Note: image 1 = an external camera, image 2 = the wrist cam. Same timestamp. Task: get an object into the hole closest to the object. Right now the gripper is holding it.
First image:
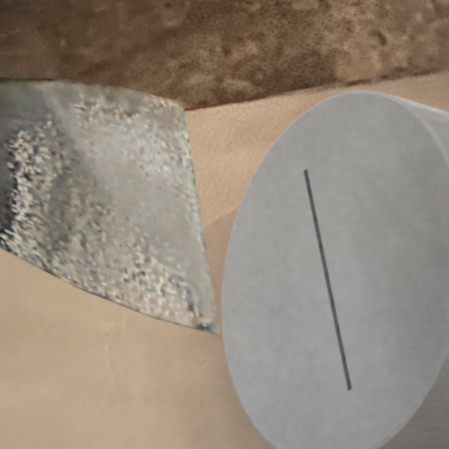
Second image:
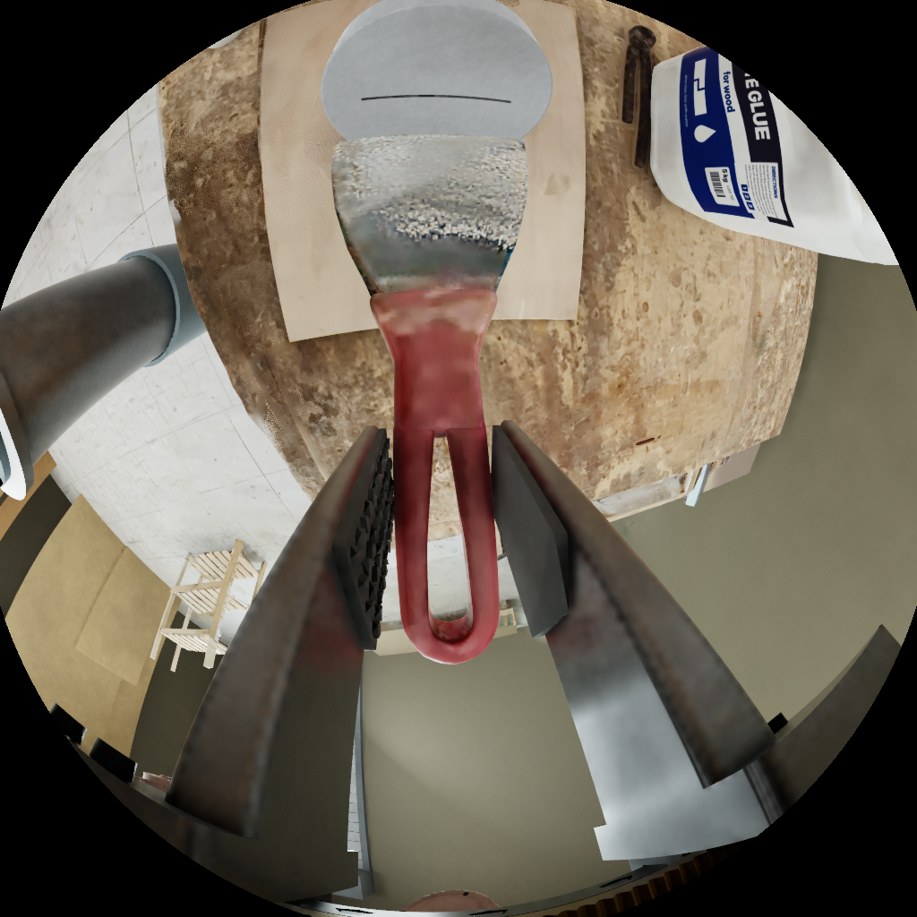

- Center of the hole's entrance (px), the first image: [326, 274]
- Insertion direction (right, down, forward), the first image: [0.82, 0.16, 0.54]
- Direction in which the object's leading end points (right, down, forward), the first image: [0.78, 0.20, 0.59]
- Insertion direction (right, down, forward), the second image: [-0.05, -1.00, -0.07]
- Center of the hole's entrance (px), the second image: [437, 96]
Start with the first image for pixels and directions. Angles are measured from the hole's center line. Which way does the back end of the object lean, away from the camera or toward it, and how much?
Toward the camera, 3.3 degrees.
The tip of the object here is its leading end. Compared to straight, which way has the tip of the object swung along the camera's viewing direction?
Away from the camera
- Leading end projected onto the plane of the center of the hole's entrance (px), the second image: [428, 77]
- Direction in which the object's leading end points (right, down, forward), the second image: [-0.05, -1.00, 0.00]
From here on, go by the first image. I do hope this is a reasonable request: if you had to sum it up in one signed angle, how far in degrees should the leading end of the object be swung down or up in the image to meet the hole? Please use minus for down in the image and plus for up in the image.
+2.7°
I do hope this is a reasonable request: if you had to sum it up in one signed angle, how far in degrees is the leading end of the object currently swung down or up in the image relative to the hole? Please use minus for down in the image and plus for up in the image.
-2.7°
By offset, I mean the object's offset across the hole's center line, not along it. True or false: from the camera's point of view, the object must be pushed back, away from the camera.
True
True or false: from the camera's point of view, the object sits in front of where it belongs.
True
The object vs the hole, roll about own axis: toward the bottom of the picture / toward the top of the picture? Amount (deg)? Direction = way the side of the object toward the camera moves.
1.4° up
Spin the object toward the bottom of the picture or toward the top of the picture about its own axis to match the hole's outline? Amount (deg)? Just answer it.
1.4° down
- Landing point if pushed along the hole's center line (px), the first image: [348, 242]
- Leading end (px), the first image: [199, 212]
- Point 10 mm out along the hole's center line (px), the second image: [437, 104]
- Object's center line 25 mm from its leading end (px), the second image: [430, 166]
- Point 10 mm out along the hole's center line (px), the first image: [302, 270]
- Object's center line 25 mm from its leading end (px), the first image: [130, 194]
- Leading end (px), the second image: [429, 134]
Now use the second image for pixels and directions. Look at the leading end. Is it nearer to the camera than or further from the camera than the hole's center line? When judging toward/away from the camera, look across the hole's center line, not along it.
Nearer
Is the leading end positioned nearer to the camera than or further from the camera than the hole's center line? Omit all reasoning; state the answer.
Nearer
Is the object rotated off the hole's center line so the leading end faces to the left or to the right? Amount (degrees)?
0.1° right
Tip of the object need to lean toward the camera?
Yes
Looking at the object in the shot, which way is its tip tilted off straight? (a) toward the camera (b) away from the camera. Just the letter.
b
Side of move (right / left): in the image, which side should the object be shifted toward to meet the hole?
Right
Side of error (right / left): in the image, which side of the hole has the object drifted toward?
Left
